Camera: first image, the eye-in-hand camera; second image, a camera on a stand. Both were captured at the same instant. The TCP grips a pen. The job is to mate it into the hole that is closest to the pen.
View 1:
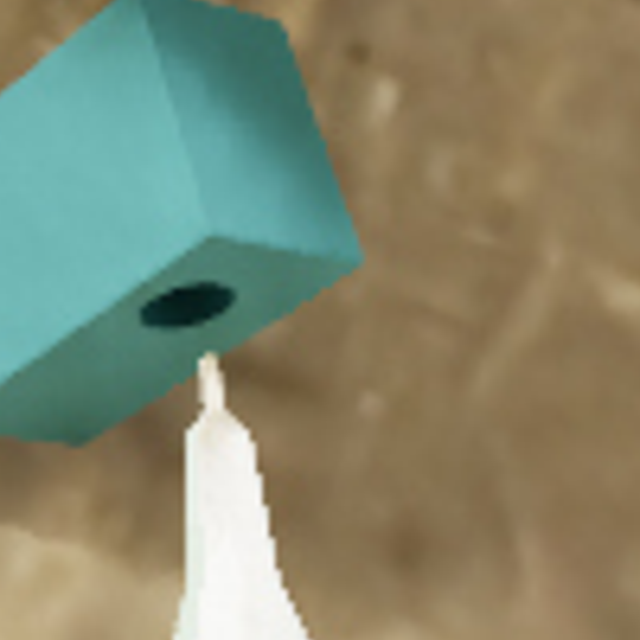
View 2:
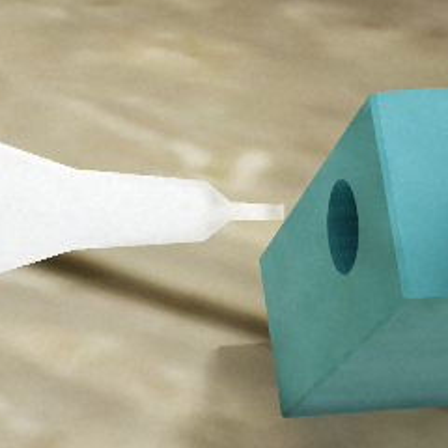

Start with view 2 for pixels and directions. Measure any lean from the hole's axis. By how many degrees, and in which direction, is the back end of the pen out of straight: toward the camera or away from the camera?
8°, away from the camera
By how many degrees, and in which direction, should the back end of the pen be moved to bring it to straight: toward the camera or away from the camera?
8°, toward the camera
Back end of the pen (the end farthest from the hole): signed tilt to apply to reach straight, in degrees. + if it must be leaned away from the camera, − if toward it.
-8°
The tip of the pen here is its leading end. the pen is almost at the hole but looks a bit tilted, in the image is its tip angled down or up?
its tip is angled down.
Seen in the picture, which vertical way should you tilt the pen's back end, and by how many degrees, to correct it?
Down, 5°
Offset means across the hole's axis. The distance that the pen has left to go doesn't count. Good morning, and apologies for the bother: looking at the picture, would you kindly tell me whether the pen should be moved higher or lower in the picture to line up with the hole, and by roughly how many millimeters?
Lower, by 2 mm
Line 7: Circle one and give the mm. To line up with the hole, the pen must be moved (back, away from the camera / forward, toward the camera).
Back, away from the camera, 1 mm
